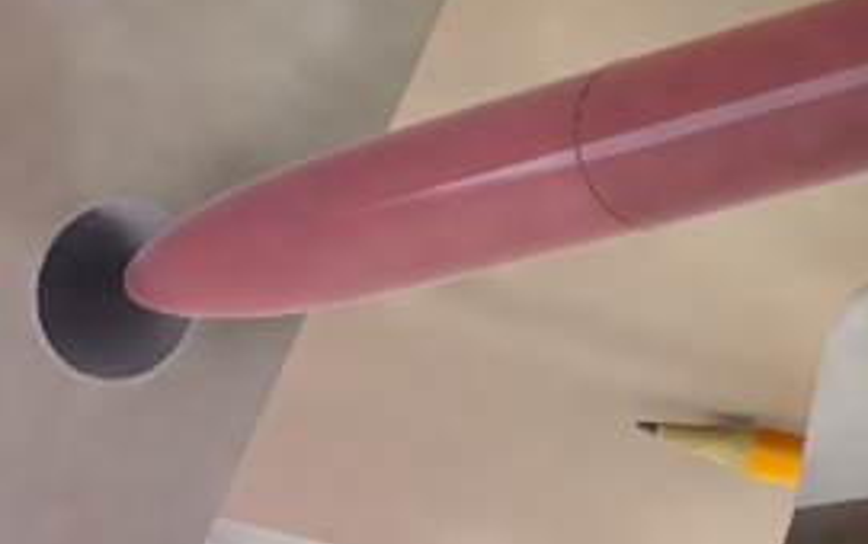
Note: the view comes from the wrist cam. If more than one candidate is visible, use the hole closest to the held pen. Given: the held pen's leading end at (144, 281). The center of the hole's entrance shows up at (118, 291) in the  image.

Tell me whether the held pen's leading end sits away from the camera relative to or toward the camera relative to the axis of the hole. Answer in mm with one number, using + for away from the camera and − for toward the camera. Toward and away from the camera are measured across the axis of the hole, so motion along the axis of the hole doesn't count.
-2
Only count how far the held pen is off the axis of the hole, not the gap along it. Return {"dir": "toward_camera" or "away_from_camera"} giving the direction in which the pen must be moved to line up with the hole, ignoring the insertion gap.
{"dir": "away_from_camera"}
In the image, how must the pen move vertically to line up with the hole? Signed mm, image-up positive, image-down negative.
-1 mm
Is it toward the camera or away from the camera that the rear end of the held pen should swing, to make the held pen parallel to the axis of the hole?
away
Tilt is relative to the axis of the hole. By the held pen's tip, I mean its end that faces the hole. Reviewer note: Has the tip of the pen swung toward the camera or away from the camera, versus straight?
The tip has swung 3° away from the camera.
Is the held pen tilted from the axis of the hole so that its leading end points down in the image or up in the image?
down
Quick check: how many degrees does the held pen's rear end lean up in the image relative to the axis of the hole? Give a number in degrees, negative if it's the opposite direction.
8
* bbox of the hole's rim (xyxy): [36, 203, 196, 379]
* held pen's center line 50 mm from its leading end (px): (592, 157)
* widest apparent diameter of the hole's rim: 178 px
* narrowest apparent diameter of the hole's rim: 158 px
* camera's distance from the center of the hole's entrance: 21.4 cm
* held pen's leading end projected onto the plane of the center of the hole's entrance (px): (97, 283)
